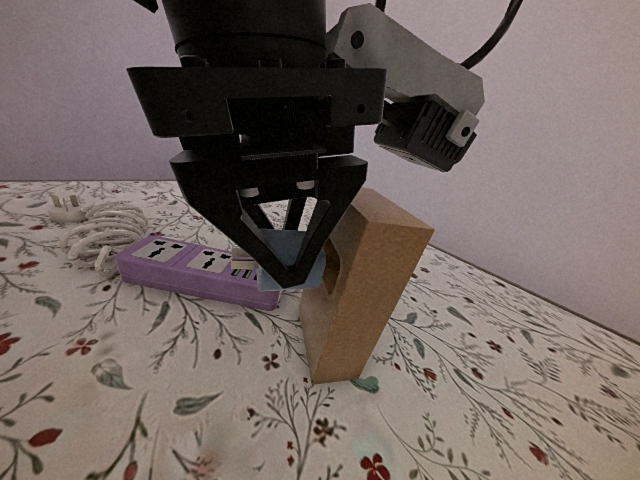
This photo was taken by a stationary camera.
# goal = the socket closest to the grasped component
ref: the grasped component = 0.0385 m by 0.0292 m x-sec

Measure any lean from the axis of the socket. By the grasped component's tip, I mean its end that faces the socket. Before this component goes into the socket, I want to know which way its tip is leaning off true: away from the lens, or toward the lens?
Away from the lens

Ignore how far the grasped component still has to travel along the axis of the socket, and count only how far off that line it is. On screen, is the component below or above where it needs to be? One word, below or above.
above

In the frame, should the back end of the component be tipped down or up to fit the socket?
up

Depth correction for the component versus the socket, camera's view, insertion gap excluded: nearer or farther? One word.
nearer

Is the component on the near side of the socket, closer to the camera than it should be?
No

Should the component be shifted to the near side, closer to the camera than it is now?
Yes
